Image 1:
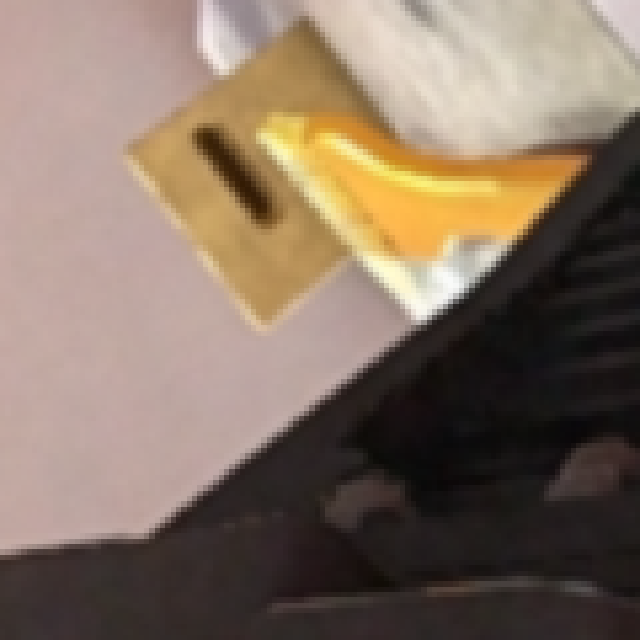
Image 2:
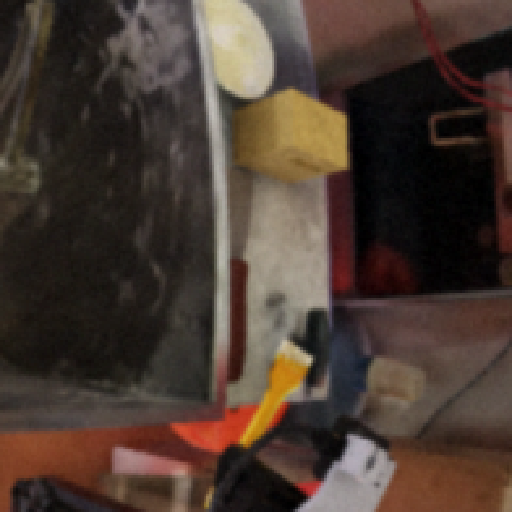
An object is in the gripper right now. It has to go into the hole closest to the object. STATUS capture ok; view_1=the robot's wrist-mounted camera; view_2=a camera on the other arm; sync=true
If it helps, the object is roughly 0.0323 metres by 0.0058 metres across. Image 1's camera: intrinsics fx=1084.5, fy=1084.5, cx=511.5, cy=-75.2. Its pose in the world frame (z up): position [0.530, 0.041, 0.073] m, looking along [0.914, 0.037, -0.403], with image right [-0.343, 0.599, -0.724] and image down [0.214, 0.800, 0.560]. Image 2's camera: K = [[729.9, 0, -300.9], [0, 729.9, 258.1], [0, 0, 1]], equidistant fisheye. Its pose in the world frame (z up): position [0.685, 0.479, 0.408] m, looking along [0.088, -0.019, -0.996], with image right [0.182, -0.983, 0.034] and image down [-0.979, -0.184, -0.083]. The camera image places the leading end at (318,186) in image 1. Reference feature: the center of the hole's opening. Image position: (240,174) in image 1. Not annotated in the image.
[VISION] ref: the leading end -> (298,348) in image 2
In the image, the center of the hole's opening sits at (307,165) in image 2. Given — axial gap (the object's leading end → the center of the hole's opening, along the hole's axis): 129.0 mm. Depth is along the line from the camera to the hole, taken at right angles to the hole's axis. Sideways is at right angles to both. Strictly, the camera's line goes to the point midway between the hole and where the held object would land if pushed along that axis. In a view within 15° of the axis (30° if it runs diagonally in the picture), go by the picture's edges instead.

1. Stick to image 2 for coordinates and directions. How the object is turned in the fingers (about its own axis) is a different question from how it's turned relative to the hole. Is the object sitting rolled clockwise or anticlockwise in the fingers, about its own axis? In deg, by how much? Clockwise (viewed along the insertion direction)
clockwise, 1°

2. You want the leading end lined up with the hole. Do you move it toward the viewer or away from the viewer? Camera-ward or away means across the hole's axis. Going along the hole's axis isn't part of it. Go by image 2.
away

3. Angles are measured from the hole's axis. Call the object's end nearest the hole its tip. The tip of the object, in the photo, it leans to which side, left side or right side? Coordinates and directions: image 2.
right

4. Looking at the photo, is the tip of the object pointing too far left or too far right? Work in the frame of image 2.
It's pointing too far right.

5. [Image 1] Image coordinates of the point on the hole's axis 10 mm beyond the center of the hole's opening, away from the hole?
(244,173)

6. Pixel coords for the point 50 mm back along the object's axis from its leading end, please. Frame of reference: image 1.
(497,196)

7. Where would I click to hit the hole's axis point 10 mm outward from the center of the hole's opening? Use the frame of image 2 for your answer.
(307,179)

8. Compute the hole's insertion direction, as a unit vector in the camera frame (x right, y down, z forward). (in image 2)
[0.18, -0.98, 0.09]

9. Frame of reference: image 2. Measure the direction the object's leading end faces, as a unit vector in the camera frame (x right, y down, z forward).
[0.42, -0.89, -0.18]

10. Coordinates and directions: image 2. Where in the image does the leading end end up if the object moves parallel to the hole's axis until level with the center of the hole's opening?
(308,164)

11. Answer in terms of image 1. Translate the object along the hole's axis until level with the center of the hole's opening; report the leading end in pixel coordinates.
(238,183)
